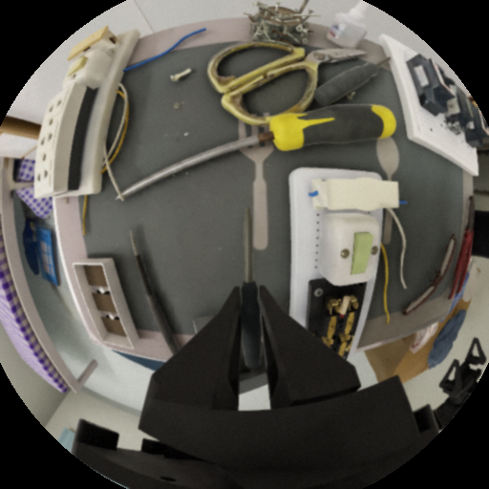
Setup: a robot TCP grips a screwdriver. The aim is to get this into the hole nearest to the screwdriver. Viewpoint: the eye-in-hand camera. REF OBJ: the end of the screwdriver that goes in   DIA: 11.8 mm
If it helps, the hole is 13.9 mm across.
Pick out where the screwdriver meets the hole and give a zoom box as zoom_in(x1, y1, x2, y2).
zoom_in(220, 300, 320, 400)
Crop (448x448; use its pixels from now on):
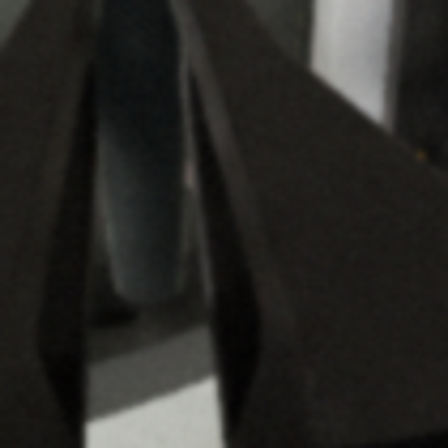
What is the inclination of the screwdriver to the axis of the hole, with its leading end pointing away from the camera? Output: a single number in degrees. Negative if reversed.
-9
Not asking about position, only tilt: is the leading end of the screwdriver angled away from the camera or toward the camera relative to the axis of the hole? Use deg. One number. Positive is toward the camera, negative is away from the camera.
9
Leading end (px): (149, 291)
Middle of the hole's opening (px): (105, 295)
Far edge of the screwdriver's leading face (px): (147, 272)
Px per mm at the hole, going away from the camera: 4.6
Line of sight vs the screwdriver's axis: 47°
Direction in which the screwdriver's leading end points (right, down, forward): [0.05, 0.99, 0.10]
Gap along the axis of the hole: 0.8 mm
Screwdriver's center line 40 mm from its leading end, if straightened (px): (142, 105)
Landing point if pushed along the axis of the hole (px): (149, 294)
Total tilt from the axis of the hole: 9°
